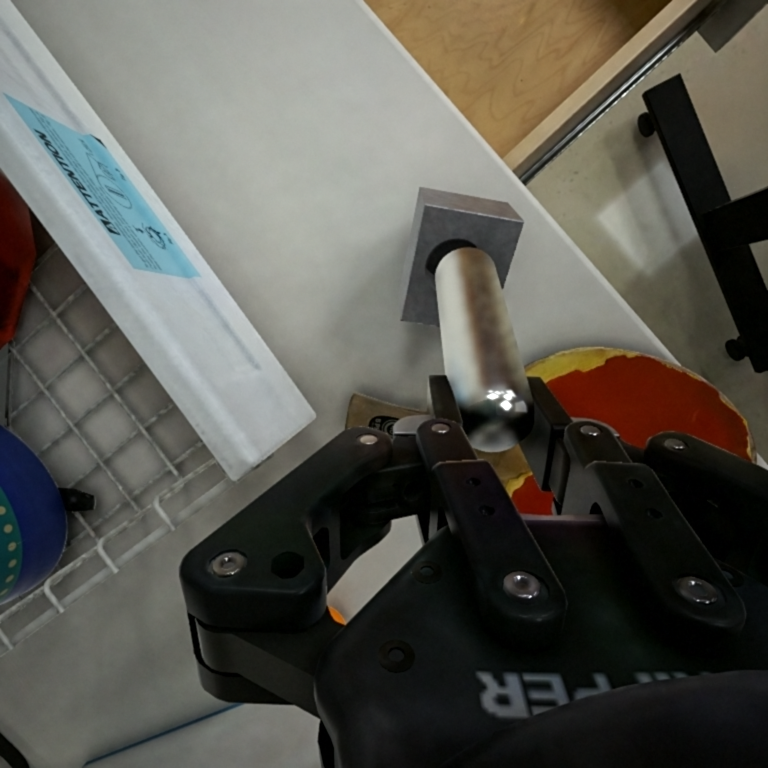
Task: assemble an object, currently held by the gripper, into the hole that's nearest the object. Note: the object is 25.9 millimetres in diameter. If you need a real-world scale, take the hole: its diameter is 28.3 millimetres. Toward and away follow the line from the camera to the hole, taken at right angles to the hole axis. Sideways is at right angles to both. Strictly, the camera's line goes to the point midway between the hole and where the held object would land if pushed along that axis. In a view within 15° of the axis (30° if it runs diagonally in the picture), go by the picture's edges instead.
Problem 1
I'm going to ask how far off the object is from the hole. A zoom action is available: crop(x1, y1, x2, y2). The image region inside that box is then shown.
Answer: crop(340, 160, 640, 460)
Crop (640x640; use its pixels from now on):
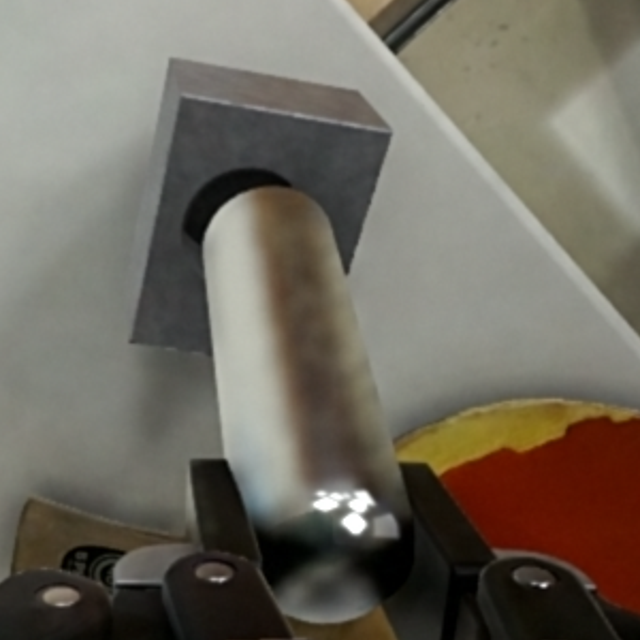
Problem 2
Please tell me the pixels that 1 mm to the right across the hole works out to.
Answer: 4.6
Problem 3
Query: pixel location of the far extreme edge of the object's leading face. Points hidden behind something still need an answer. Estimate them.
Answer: (284, 291)
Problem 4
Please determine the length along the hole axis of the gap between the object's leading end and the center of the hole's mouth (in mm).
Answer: 21 mm
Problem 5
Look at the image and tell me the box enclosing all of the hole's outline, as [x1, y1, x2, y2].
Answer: [181, 167, 308, 290]
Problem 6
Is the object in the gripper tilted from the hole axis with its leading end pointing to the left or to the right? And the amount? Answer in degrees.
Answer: right, 5°
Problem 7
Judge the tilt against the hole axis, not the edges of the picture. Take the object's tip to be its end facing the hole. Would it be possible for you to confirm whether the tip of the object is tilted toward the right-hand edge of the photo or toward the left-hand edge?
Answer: It is tilted toward the right-hand edge.
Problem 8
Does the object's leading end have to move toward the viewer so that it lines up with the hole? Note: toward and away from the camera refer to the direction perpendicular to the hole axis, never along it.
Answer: no
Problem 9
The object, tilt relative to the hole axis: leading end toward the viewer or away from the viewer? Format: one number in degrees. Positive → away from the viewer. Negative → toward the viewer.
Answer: -9
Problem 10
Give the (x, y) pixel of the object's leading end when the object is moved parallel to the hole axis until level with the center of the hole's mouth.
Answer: (253, 208)
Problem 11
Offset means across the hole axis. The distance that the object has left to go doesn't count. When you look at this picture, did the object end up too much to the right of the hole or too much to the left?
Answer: right
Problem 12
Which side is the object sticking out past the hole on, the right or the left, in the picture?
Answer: right
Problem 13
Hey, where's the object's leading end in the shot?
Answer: (266, 241)
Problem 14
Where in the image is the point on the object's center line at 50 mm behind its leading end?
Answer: (296, 395)
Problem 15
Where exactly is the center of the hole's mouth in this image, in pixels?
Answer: (244, 231)
